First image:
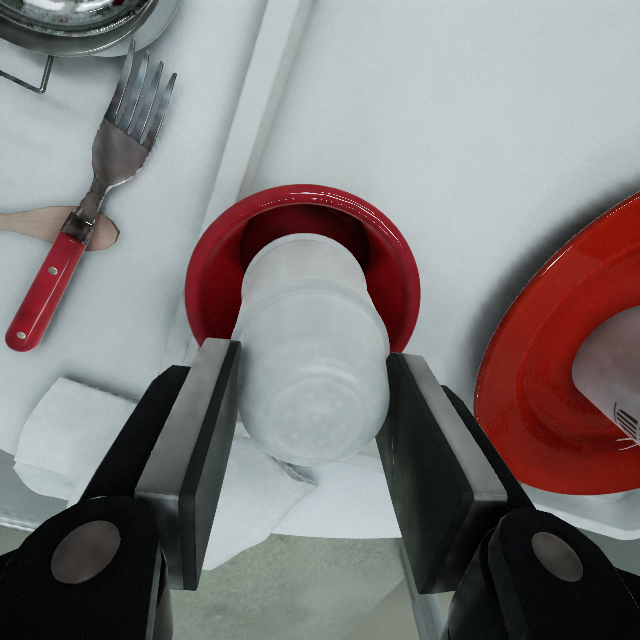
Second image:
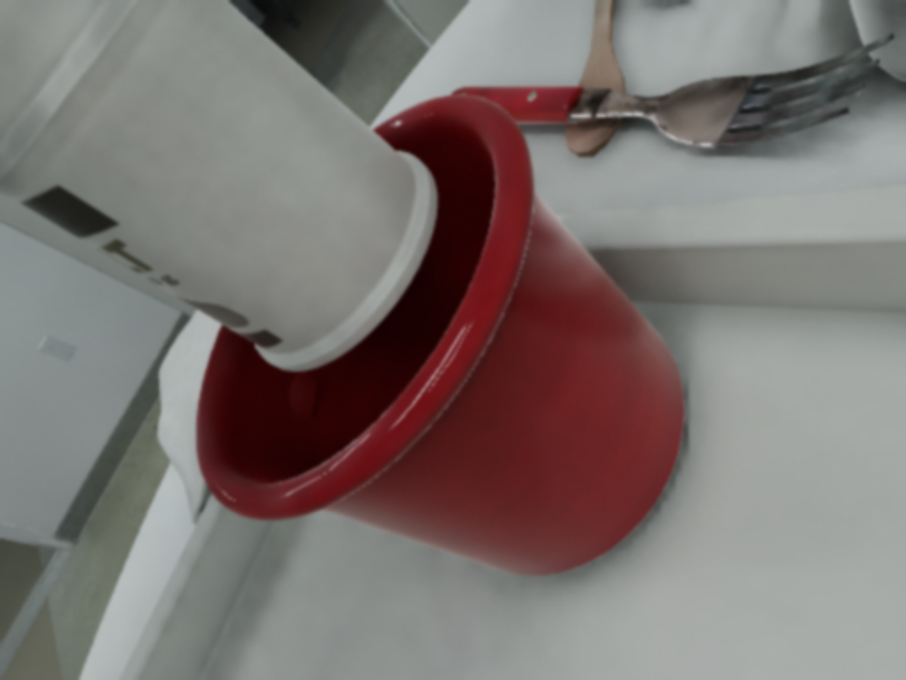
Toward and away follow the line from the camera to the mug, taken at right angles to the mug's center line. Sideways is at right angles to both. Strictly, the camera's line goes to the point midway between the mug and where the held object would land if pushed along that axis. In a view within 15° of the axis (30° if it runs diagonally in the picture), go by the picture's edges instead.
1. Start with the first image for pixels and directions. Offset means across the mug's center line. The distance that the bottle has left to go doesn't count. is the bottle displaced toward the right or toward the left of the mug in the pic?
toward the right
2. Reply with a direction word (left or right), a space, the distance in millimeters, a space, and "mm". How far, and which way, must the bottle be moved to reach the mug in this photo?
left 0.7 mm
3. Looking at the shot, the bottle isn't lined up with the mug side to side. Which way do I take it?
Left
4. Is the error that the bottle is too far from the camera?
No
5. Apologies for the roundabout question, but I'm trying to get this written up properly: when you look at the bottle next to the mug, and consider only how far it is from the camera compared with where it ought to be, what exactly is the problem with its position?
It's too close to the camera
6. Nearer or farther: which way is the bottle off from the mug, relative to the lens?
Nearer
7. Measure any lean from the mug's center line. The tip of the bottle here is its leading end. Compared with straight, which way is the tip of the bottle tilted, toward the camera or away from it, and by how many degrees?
Away from the camera, 4°
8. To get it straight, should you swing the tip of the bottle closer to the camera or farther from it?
closer
